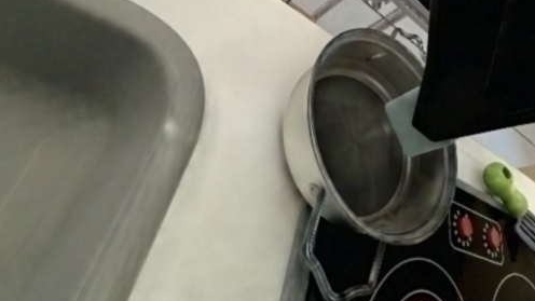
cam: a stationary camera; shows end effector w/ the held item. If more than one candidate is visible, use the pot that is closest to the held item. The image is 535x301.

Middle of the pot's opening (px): (397, 127)
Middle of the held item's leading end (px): (410, 123)
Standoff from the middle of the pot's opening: 12.6 mm
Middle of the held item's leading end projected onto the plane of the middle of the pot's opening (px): (389, 131)
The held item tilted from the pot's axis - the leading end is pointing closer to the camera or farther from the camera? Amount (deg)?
Farther, 7°
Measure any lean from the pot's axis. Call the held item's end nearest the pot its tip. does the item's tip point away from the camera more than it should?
yes
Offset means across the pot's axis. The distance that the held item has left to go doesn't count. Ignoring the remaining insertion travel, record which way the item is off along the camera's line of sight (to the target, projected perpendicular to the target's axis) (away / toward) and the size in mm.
Toward, 6.6 mm
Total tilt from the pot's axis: 7°
